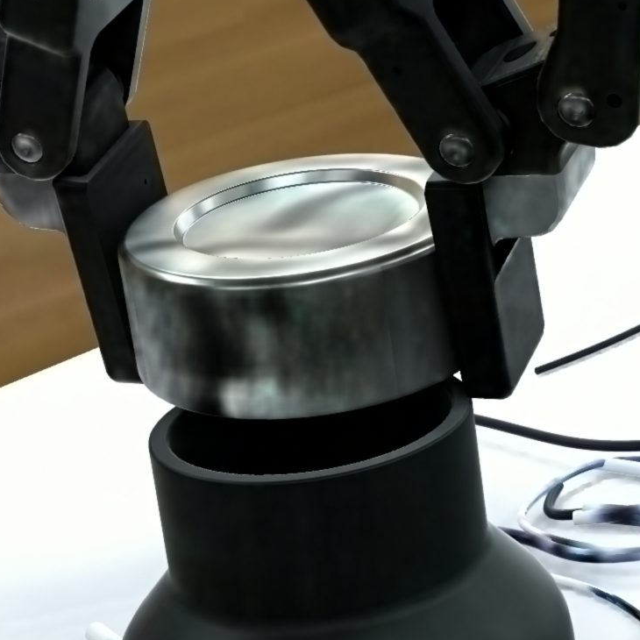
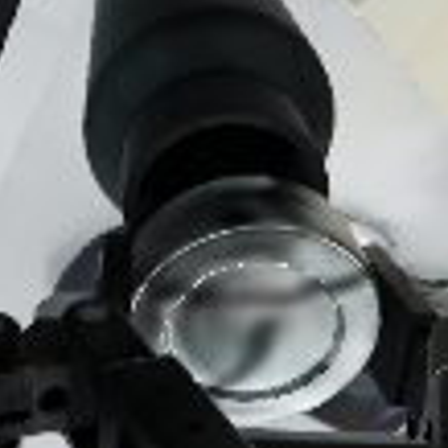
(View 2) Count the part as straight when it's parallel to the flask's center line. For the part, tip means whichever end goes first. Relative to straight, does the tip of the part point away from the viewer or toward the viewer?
away
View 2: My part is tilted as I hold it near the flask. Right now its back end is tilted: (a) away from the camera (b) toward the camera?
b
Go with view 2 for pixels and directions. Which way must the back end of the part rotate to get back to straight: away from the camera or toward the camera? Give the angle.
Away from the camera, 3°
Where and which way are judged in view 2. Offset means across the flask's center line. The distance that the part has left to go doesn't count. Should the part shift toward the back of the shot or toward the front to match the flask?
Toward the front
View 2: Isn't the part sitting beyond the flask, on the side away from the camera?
Yes
